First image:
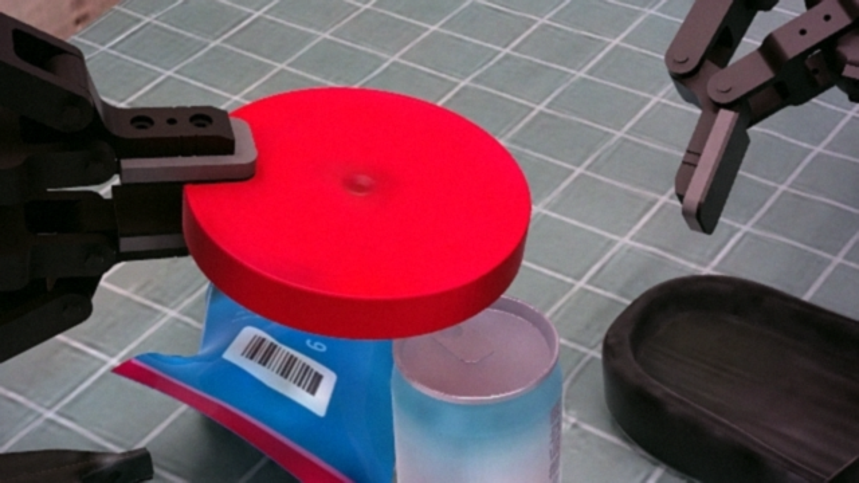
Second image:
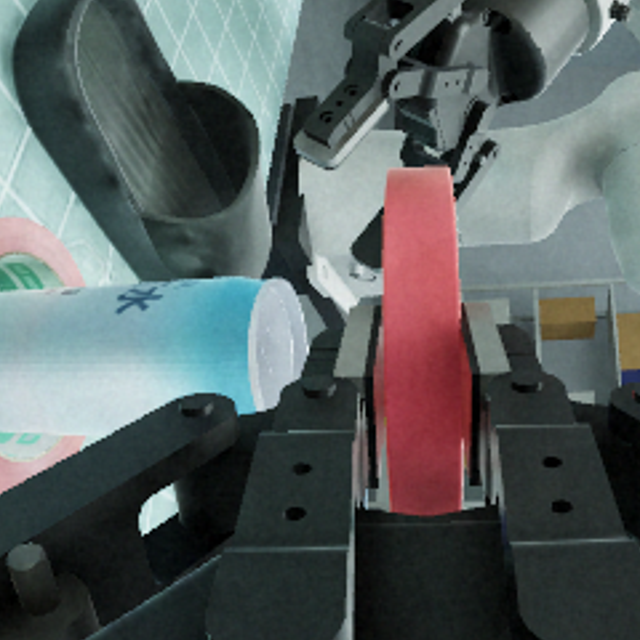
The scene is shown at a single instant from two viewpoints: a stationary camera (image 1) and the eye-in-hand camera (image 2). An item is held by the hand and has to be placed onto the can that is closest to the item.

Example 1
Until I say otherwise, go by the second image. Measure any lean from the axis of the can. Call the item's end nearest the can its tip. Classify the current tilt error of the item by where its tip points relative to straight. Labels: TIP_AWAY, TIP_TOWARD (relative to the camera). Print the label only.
TIP_TOWARD
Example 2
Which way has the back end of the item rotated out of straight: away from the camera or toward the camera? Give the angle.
Away from the camera, 9°
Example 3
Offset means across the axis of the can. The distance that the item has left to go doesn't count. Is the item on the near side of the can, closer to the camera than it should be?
Yes
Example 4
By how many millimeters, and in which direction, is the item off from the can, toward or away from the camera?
33.7 mm toward the camera
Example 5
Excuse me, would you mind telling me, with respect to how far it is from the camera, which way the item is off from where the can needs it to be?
Too near the camera
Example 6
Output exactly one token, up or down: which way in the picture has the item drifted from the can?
down
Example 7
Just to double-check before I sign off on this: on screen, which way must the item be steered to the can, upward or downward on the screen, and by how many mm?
Upward, 1.5 mm
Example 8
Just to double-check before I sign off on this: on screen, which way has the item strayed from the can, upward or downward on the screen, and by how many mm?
Downward, 1.5 mm
